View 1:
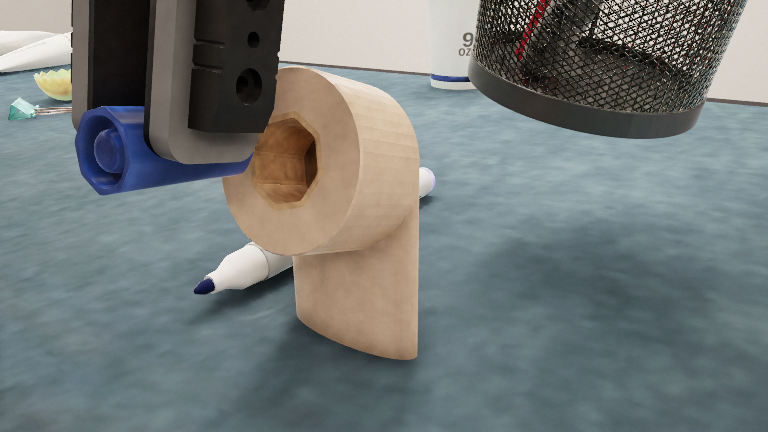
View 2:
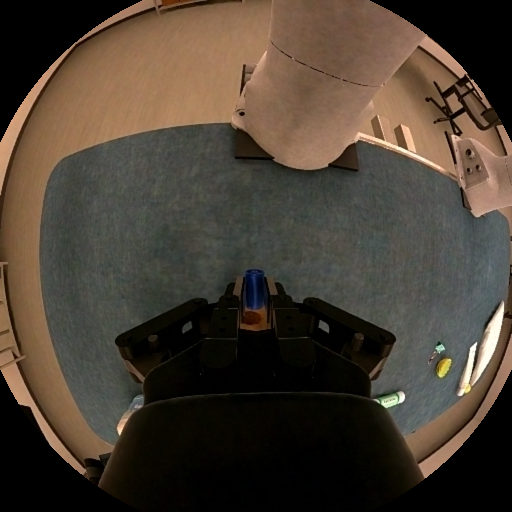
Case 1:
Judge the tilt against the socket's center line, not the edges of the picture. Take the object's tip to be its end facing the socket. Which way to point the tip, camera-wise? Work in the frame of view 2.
Away from the camera.
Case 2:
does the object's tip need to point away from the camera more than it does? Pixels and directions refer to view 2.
yes
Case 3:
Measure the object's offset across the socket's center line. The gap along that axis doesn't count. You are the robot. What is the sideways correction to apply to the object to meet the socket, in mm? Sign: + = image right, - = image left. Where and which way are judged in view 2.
-3 mm
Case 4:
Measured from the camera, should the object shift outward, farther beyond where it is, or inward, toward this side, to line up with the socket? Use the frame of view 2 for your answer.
Outward
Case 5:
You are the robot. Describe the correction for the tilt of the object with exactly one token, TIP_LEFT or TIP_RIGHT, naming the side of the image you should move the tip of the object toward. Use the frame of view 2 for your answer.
TIP_LEFT
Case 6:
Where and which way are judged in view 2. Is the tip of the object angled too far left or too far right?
Too far right
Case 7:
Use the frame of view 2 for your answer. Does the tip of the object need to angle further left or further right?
Further left
